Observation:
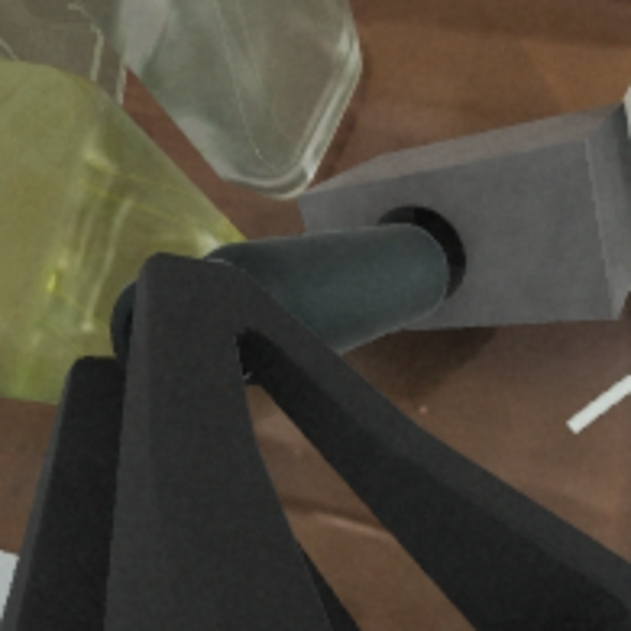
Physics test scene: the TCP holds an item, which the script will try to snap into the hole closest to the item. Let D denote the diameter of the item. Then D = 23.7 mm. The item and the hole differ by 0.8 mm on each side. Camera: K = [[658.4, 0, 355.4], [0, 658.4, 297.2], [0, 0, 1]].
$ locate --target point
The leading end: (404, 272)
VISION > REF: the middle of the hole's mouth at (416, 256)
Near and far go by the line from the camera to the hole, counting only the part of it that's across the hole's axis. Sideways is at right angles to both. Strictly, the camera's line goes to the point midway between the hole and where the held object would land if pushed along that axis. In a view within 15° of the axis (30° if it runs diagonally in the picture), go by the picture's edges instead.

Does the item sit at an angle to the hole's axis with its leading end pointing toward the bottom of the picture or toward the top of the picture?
Down

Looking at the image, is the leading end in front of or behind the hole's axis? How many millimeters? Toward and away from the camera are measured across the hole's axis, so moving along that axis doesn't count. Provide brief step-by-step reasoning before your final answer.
Leading end at (404, 272), hole at (416, 256)
Gap along the axis ≈ 2.6 mm
Pushed straight in, it lands at (409, 268)
Its miss has a component of 13.2 px away from the viewer
Scale that way ≈ 3.53 px/mm
Offset = 13.2 / 3.53 = 3.7 mm
So: 3.7 mm behind

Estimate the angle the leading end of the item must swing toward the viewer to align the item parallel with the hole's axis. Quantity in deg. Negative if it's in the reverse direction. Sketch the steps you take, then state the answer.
Leading end at (404, 272)
30 mm back along its center line: (341, 289)
If it were straight, that would be at (344, 324)
The difference has a component of 18.2 px toward the viewer
At about 3.84 px/mm, that's 18.2 / 3.84 = 4.7 mm
Its rear end leans asin(4.7 / 30) = 9° that way, so its leading end points away from the viewer
So: 9

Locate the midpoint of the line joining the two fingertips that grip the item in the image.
(152, 316)

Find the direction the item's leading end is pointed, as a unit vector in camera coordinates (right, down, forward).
[0.49, -0.14, 0.86]

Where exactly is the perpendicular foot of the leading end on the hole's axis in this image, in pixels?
(411, 260)
